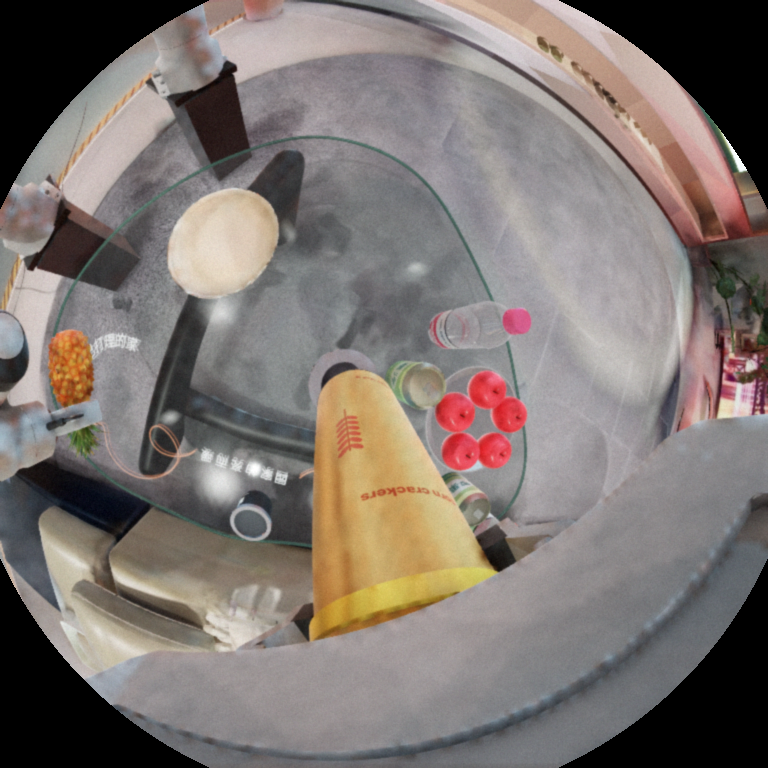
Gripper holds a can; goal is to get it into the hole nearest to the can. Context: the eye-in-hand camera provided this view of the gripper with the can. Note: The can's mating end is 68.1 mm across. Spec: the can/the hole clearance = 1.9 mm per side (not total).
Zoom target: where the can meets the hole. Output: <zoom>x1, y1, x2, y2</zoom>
<zoom>220, 230, 650, 660</zoom>
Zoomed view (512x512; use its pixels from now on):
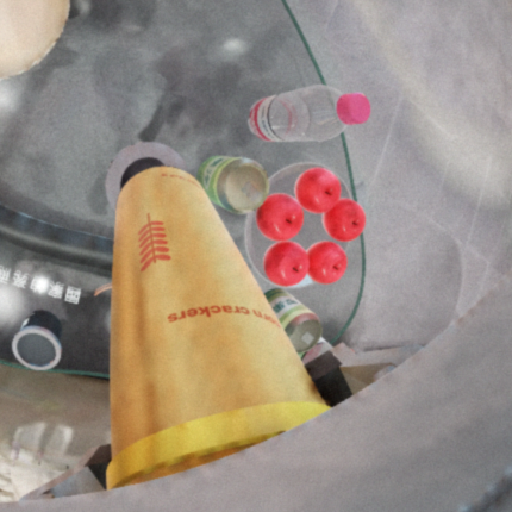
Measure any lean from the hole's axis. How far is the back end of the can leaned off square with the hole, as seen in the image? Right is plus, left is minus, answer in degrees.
-3°
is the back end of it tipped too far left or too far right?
left
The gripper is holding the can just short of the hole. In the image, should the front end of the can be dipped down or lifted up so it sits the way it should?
down
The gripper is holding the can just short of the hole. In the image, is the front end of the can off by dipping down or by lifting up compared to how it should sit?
up
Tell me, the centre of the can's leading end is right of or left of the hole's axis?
Left
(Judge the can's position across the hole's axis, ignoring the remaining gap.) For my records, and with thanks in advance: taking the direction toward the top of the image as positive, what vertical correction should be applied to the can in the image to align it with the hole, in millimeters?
-3.9 mm
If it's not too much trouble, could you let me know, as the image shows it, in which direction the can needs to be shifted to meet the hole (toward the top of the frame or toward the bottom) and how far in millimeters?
Toward the bottom of the frame, 3.9 mm
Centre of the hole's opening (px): (148, 185)
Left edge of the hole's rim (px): (120, 186)
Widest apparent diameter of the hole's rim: 57 px
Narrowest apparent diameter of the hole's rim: 56 px
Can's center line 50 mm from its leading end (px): (169, 242)
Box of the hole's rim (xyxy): [120, 157, 176, 213]
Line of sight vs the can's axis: 25 degrees
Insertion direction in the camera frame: [-0.24, -0.11, 0.96]
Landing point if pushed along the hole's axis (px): (140, 182)
